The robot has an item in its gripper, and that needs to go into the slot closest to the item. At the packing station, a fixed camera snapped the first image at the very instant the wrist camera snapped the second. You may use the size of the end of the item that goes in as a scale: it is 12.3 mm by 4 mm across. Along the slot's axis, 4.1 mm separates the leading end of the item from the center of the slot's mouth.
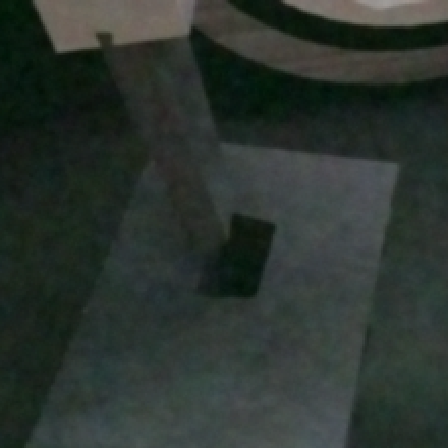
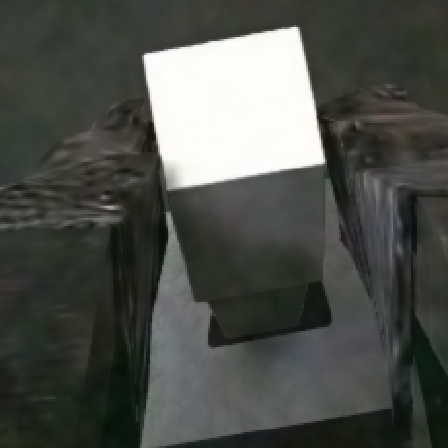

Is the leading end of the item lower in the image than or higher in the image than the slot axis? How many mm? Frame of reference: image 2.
Lower, 2.6 mm
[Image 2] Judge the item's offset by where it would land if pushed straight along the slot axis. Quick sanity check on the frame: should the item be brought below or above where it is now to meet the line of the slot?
Above
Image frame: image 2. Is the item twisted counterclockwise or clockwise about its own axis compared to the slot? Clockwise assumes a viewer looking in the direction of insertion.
Counterclockwise
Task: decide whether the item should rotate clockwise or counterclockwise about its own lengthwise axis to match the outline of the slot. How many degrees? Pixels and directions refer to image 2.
Clockwise, 5°
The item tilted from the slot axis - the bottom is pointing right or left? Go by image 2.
Left
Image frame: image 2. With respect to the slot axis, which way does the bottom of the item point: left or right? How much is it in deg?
Left, 16°
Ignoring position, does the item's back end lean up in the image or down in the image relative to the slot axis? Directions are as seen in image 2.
Down
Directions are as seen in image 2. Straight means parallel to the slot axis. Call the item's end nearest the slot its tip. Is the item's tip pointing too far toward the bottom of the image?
No
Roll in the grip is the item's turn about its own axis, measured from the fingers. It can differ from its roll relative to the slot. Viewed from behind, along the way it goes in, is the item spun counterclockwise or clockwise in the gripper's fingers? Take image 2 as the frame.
counterclockwise
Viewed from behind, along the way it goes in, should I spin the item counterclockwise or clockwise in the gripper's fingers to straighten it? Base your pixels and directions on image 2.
clockwise
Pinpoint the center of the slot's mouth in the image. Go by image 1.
(237, 255)
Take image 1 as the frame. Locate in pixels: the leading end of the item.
(216, 224)
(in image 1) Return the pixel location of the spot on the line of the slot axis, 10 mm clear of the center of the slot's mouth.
(240, 182)
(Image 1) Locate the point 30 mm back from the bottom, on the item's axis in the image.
(139, 9)
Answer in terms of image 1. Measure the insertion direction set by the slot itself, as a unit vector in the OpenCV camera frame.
[0.03, 0.61, 0.79]
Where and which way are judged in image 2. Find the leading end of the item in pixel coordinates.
(259, 316)
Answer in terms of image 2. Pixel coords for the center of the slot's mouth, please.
(268, 311)
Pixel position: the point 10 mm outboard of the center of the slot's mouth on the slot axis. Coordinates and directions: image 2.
(241, 275)
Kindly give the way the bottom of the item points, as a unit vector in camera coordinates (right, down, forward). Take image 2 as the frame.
[0.09, 0.33, 0.94]
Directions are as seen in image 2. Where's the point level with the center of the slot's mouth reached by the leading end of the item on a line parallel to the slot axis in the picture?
(270, 330)
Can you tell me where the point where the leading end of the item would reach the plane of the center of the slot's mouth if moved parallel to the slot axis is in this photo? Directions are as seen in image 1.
(215, 253)
